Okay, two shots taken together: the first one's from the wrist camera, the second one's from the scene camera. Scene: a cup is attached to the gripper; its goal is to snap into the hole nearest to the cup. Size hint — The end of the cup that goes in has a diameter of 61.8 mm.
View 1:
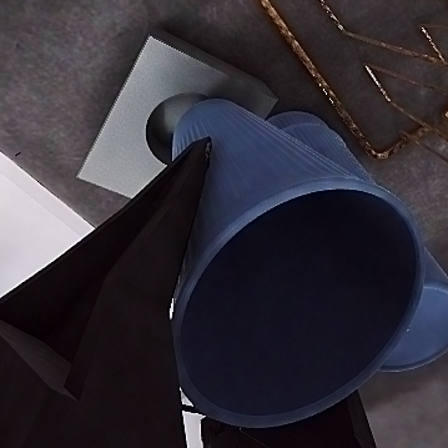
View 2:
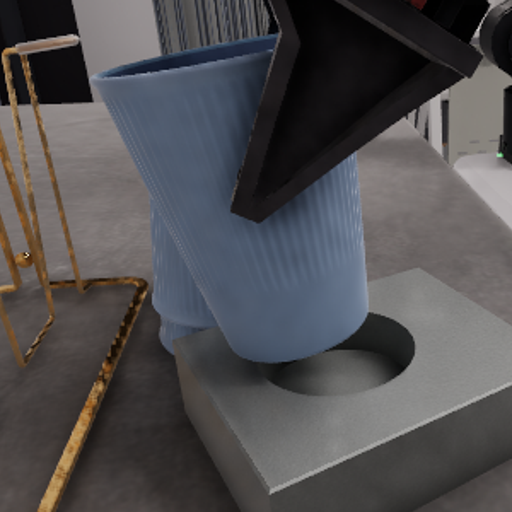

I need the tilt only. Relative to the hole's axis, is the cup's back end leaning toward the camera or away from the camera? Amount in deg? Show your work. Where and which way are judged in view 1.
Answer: Leading end at [212, 136]
50 mm back along its center line: [239, 183]
If it were straight, that would be at [225, 192]
The difference has a component of 5.0 px toward the camera
At about 1.64 px/mm, that's 5.0 / 1.64 = 3.0 mm
Its back end leans asin(3.0 / 50) = 3° that way, so its leading end points away from the camera
Answer: 3° toward
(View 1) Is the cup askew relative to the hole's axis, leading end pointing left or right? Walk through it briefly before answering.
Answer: Leading end at [212, 136]
50 mm back along its center line: [239, 183]
If it were straight, that would be at [225, 192]
The difference has a component of 15.4 px right
At about 1.95 px/mm, that's 15.4 / 1.95 = 7.9 mm
Its back end leans asin(7.9 / 50) = 9° that way, so its leading end points left
Answer: left
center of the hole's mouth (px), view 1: [189, 132]
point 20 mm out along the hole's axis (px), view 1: [190, 149]
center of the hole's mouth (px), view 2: [337, 348]
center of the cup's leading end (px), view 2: [300, 323]
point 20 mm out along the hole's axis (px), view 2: [334, 304]
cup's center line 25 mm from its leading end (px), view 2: [284, 268]
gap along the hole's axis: 7.9 mm
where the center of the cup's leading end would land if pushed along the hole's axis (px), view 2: [302, 340]
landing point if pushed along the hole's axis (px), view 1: [211, 130]
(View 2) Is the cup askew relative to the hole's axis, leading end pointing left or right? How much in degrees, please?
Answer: 10° right
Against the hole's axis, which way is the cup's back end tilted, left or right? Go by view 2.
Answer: left
